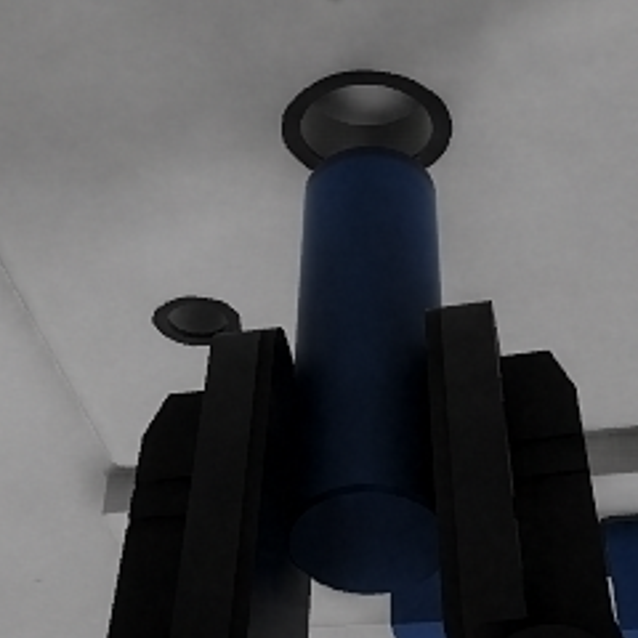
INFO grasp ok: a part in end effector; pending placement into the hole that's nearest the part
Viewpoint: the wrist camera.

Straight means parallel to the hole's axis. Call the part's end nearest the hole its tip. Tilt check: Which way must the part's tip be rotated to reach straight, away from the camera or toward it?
The tip must be rotated 11° toward the camera.
